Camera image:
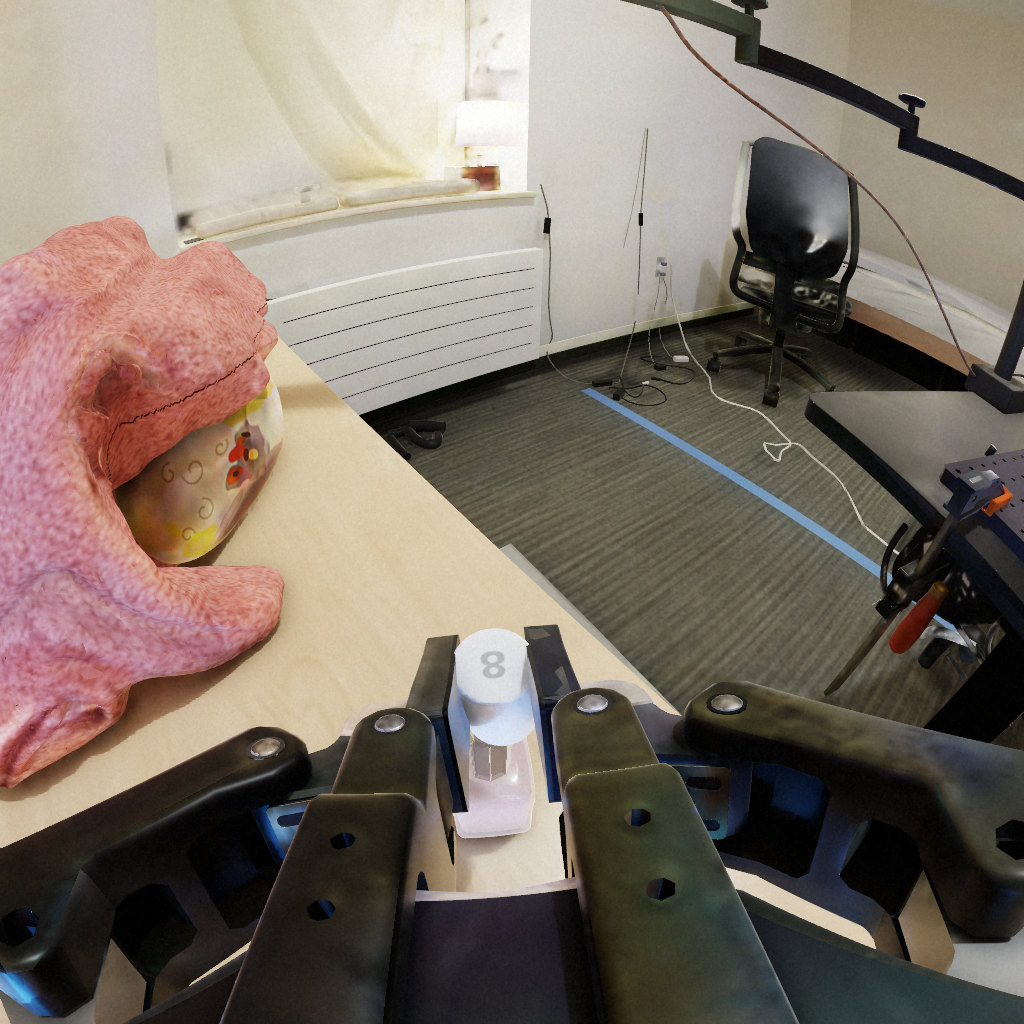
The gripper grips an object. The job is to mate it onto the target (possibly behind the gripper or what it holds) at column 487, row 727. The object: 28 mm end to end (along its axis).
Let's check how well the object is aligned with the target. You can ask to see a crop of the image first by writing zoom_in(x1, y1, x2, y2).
zoom_in(410, 600, 630, 820)
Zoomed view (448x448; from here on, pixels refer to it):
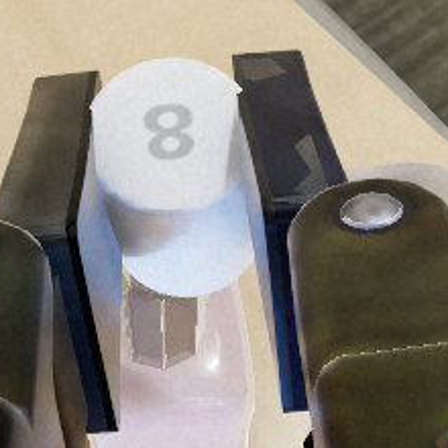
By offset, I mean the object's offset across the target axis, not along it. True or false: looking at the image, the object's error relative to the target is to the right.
True
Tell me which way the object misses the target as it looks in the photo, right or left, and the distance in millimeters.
Right, 3.9 millimeters
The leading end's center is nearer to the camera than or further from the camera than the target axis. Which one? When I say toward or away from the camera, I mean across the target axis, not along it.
Nearer
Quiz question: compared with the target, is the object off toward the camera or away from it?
Toward it
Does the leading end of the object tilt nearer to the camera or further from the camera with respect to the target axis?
Further
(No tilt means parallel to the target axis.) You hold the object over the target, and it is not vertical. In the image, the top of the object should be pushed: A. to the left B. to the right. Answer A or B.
B
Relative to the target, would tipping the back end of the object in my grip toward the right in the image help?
Yes
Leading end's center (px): [187, 227]
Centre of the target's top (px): [156, 259]
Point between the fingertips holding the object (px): [175, 140]
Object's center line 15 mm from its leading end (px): [178, 180]
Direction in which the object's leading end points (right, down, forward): [0.05, 0.66, 0.75]
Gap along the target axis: 16.3 mm
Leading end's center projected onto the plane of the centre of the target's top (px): [187, 285]
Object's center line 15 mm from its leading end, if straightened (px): [187, 160]
